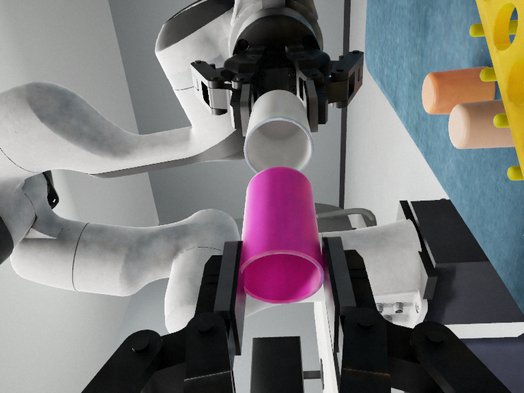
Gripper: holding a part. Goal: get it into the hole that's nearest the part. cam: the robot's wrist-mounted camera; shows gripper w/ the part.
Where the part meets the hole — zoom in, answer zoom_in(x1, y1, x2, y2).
zoom_in(110, 70, 410, 370)
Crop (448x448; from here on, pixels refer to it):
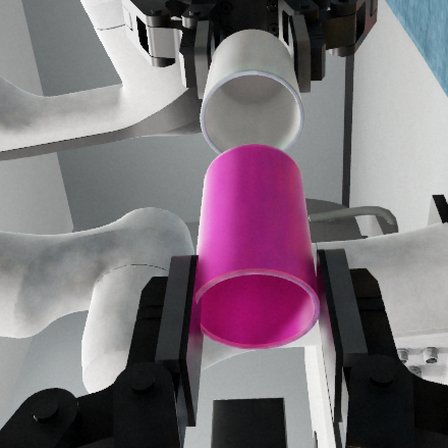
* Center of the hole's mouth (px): (252, 119)
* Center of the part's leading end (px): (253, 175)
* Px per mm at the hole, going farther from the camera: 2.6
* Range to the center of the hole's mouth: 23.1 cm
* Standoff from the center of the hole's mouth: 31 mm
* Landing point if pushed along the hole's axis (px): (251, 129)

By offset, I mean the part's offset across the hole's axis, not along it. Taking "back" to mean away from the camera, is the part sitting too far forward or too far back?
too far back

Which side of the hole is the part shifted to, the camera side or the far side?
The far side, 4 mm.

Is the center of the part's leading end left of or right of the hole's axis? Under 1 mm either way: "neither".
neither

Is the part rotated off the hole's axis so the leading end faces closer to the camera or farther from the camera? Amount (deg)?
Closer, 11 degrees
